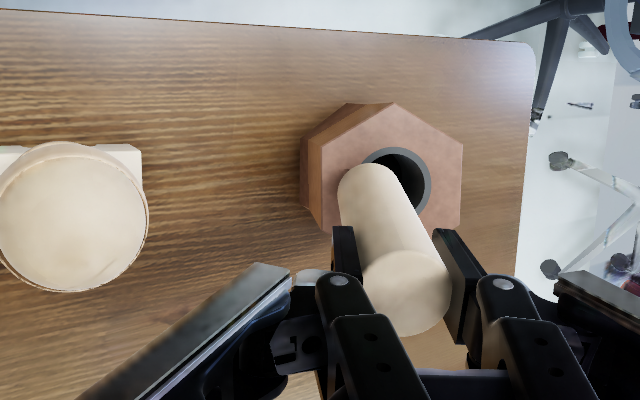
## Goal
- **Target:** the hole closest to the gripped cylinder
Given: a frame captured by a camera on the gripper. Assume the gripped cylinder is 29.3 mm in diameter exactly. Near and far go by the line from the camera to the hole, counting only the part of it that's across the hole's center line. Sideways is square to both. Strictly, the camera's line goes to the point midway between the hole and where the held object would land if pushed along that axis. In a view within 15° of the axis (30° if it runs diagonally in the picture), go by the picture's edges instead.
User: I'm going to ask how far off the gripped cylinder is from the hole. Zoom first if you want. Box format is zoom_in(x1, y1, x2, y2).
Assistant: zoom_in(250, 50, 530, 330)
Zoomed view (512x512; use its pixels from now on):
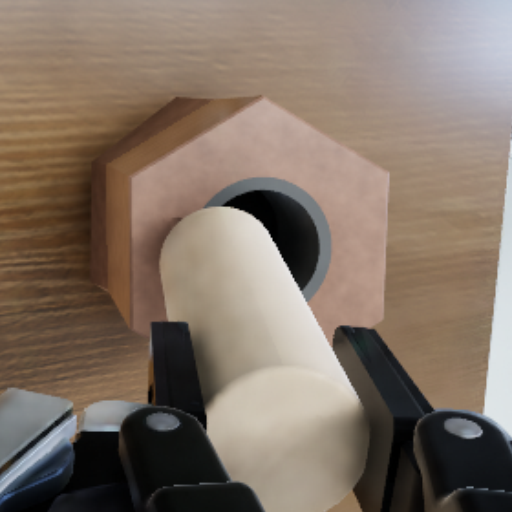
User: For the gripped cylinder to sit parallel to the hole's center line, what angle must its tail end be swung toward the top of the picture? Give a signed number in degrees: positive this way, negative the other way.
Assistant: 12
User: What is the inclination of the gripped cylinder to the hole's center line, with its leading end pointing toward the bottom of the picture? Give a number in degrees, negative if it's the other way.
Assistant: -12
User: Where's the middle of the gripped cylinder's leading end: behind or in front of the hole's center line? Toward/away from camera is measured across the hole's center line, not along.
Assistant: in front
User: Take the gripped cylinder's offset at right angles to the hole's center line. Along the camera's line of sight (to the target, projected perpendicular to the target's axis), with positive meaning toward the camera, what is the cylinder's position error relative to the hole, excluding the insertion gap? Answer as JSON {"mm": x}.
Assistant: {"mm": 10}
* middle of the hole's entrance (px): (260, 250)
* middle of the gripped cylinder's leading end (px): (217, 261)
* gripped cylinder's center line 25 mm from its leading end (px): (229, 298)
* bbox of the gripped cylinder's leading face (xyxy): [159, 205, 275, 314]
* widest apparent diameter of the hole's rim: 122 px
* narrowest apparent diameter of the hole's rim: 116 px
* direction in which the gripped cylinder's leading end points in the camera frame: [-0.02, -0.35, 0.94]
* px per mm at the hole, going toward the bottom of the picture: 3.9
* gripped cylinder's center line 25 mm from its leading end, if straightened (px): (242, 278)
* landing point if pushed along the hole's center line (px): (213, 258)
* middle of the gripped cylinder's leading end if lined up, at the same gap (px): (265, 253)
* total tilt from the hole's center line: 12°
